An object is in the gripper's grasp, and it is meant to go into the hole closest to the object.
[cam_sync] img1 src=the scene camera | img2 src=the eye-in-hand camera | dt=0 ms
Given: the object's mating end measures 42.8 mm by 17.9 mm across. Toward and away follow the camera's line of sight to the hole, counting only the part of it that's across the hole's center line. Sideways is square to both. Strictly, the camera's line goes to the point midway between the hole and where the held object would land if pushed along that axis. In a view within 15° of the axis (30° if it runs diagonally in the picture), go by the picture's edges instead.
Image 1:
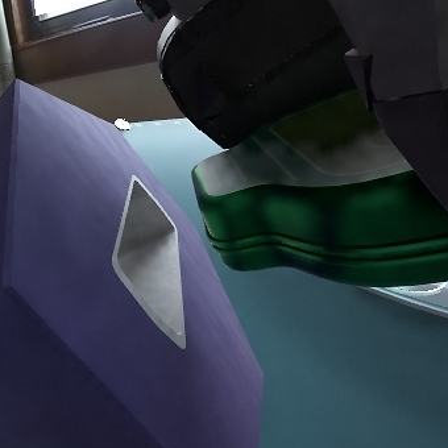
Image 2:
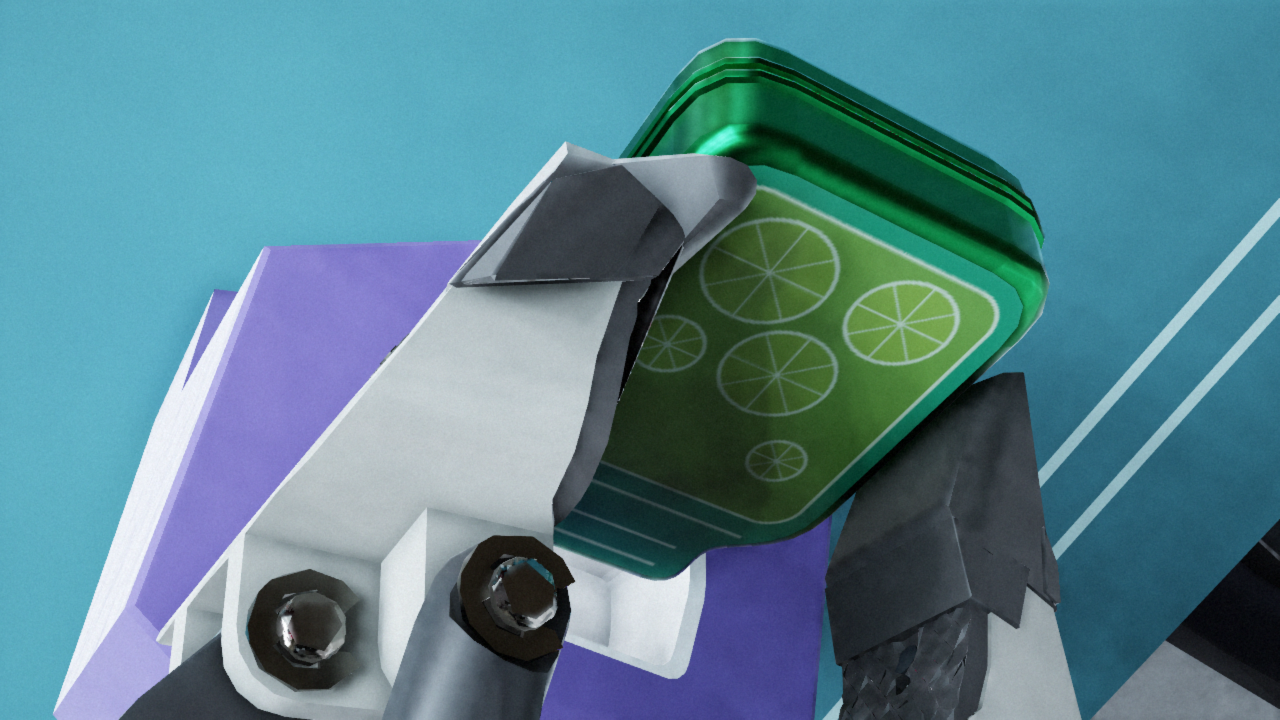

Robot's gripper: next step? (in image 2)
Tilt the object's rear end 6.8° toward the bottom of the picture and 10.2° toward the viewer, pivoting on its leading end. Then slide it straight in.
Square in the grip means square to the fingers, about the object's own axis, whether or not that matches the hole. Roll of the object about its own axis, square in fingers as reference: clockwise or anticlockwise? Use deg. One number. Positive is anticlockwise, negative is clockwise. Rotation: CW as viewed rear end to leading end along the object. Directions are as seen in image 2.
1.1
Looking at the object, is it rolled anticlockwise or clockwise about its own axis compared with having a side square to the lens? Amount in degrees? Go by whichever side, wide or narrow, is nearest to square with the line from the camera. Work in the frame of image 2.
Anticlockwise, 28.7°
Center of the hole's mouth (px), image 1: (153, 240)
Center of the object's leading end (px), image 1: (201, 216)
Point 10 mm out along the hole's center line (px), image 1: (190, 222)
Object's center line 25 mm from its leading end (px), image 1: (350, 174)
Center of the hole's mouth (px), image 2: (535, 540)
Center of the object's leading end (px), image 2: (583, 510)
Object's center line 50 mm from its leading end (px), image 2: (818, 245)
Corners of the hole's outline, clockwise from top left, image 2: (393, 406), (697, 530), (676, 672), (350, 552)
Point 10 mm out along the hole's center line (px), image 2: (569, 512)
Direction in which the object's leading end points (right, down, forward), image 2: [-0.50, 0.60, 0.62]
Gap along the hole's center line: 12.7 mm
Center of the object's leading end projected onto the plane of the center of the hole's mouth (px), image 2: (539, 546)
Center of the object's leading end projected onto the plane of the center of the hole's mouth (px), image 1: (151, 240)
